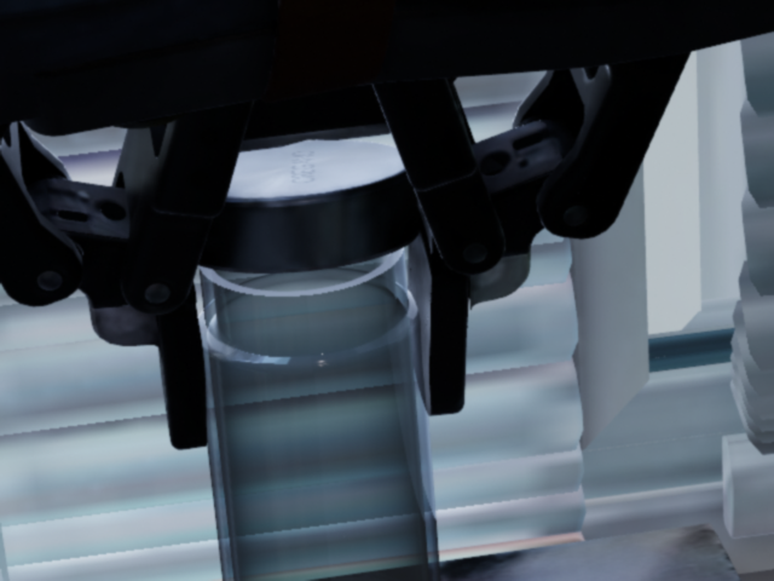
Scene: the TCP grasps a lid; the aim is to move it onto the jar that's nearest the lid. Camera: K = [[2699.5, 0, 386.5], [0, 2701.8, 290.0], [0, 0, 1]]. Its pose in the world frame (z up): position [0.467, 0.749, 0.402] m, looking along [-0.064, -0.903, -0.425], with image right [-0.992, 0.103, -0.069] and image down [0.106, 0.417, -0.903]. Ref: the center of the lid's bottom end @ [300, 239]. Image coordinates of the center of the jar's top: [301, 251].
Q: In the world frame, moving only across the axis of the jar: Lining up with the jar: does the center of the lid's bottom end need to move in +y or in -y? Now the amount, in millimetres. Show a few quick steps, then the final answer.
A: Move right ≈ -0.1 mm, along [-1.00, 0.04, 0.00]
Move away from the camera ≈ 3.5 mm, along [-0.04, -1.00, 0.00]
y: -0.1 × 0.04 + 3.5 × -1.0 = -3.5 mm
=> 3.5 mm -y
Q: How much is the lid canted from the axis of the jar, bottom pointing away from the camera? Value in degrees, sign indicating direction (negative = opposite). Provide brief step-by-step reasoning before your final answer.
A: If it were straight, the lid would be seen about 66° from end-on
It's seen about 75° from end-on
Its upper end leans 75 - 66 = 9° away from the camera, so its bottom points toward the camera
=> -9
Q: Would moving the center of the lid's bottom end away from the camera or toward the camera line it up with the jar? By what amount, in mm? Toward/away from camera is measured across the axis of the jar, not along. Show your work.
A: Bottom at [300, 239], jar at [301, 251]
Gap along the axis ≈ 4.0 mm
Pushed straight on, it lands at [302, 259]
Its miss has a component of 7.7 px toward the camera
Scale that way ≈ 2.22 px/mm
Offset = 7.7 / 2.22 = 3.5 mm
=> 3.5 mm away
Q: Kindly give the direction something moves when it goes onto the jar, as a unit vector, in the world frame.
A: [0.00, 0.00, -1.00]
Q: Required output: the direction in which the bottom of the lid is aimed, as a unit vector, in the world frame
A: [0.00, 0.15, -0.99]
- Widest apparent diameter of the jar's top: 206 px
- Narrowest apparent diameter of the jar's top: 84 px
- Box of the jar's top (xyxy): [199, 210, 403, 296]
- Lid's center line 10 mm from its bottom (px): [295, 187]
